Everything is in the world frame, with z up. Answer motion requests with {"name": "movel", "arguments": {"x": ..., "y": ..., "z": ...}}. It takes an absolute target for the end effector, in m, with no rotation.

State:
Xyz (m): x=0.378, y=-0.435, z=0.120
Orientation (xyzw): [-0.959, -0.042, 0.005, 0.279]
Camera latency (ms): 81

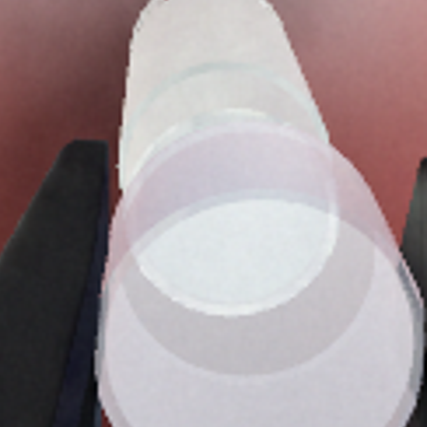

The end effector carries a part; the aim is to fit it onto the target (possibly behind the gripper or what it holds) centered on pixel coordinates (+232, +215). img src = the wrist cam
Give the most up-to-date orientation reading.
[-0.959, -0.042, 0.005, 0.279]
